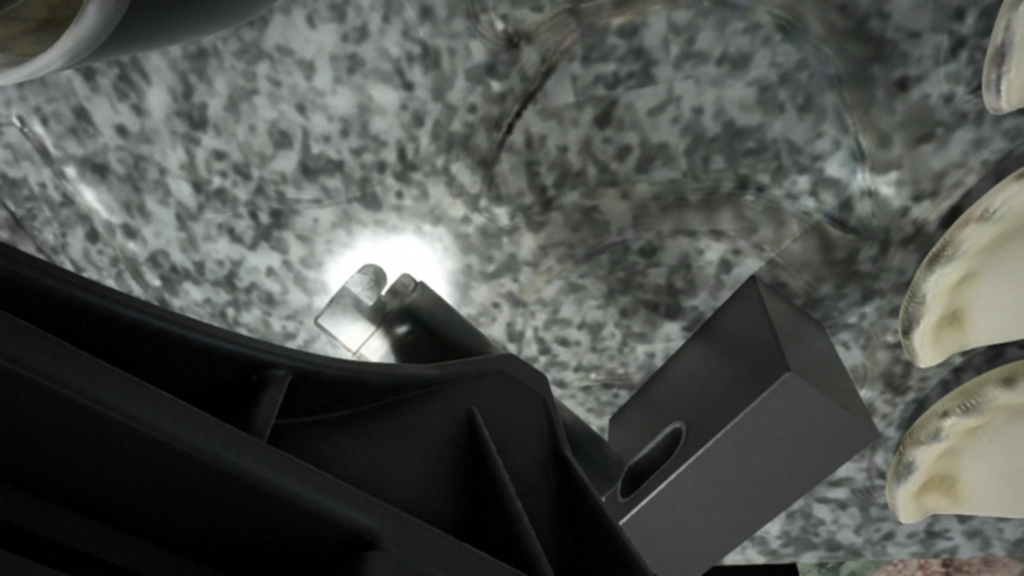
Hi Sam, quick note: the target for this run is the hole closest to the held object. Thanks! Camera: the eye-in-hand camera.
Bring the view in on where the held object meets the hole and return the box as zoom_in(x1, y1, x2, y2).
zoom_in(200, 66, 710, 576)
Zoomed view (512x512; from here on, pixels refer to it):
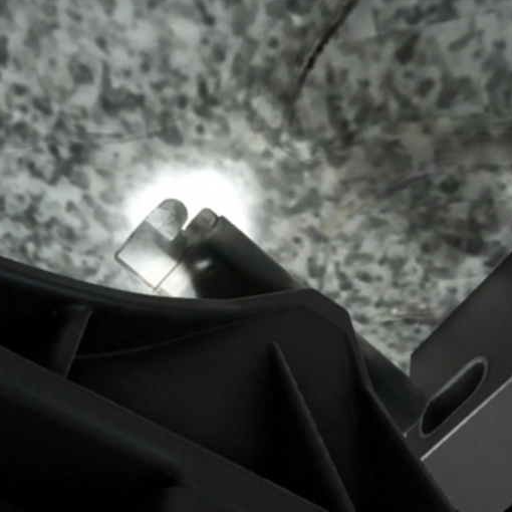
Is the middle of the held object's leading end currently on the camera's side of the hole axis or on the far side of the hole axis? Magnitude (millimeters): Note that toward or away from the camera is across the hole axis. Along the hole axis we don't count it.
5 mm to the camera's side
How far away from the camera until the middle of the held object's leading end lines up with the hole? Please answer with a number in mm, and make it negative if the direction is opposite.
5
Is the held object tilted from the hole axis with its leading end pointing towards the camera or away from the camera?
away
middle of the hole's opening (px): [452, 395]
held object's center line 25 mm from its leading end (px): [321, 365]
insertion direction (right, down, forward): [0.82, 0.56, 0.12]
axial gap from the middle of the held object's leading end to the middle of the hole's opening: 11 mm
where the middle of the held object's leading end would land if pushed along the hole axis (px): [430, 449]
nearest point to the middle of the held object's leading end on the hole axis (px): [419, 373]
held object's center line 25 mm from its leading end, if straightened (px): [312, 372]
